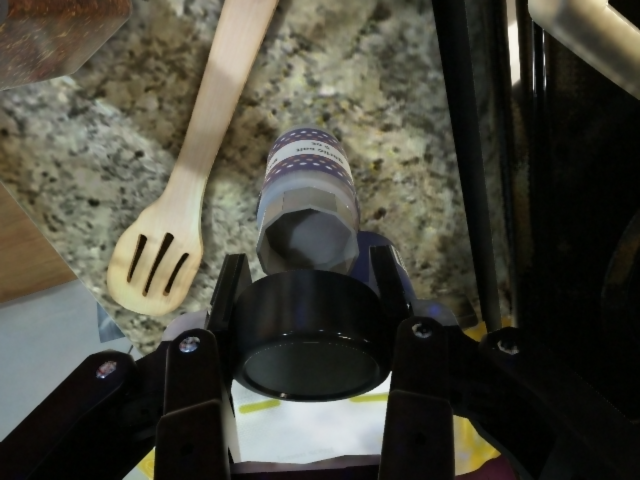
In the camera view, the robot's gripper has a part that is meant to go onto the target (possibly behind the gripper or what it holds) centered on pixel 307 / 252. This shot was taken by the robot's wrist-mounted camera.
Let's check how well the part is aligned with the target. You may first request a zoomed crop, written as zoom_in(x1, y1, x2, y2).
zoom_in(150, 40, 470, 360)
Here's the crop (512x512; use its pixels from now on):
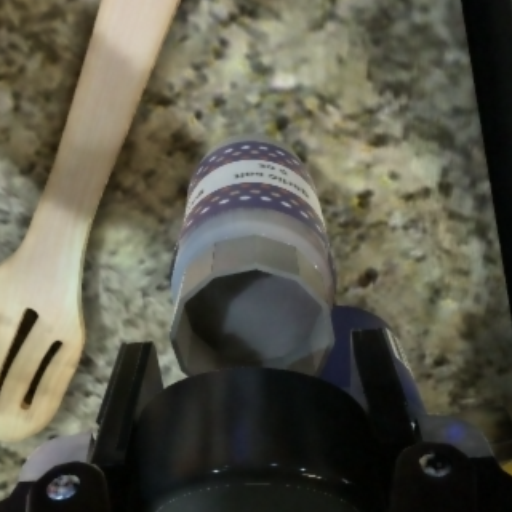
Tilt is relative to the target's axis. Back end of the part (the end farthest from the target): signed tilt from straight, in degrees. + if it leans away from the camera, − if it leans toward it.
17°
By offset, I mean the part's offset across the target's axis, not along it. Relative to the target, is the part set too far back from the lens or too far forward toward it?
Too far back from the lens, 2 mm.
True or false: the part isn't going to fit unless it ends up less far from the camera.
True
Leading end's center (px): (253, 432)
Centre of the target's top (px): (252, 339)
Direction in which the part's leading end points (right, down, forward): [-0.05, -0.73, 0.68]
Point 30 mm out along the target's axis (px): (252, 420)
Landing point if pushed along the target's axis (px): (252, 347)
